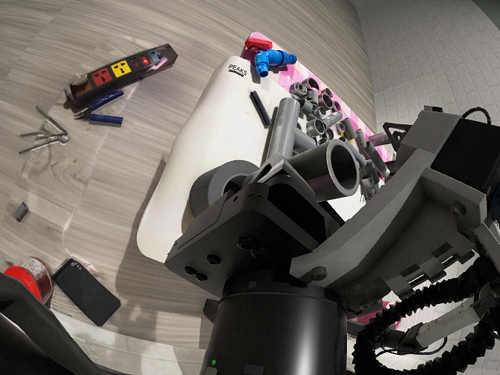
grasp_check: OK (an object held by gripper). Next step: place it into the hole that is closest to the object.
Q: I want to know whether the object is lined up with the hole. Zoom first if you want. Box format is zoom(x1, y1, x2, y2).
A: zoom(150, 110, 360, 320)
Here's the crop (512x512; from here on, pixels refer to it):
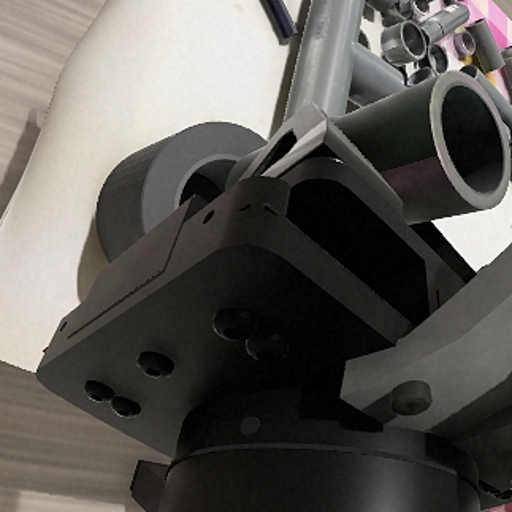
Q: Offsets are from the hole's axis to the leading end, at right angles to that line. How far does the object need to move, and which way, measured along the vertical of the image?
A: 2 mm toward the bottom
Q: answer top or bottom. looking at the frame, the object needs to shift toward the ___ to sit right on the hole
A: bottom
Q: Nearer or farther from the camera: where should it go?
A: nearer
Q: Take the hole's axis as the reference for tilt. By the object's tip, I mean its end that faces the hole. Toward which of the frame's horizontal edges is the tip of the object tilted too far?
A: Toward the bottom edge
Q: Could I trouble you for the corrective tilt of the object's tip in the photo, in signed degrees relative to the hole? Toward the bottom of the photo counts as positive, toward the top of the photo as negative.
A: -4.9°
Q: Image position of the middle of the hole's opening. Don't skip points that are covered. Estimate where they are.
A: (228, 212)
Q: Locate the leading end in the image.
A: (269, 201)
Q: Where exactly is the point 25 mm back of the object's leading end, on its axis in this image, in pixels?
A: (312, 188)
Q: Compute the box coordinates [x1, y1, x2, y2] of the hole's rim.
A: [178, 159, 272, 266]
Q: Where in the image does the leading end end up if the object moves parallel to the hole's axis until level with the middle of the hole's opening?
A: (233, 206)
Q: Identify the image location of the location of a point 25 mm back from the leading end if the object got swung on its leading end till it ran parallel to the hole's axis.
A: (313, 194)
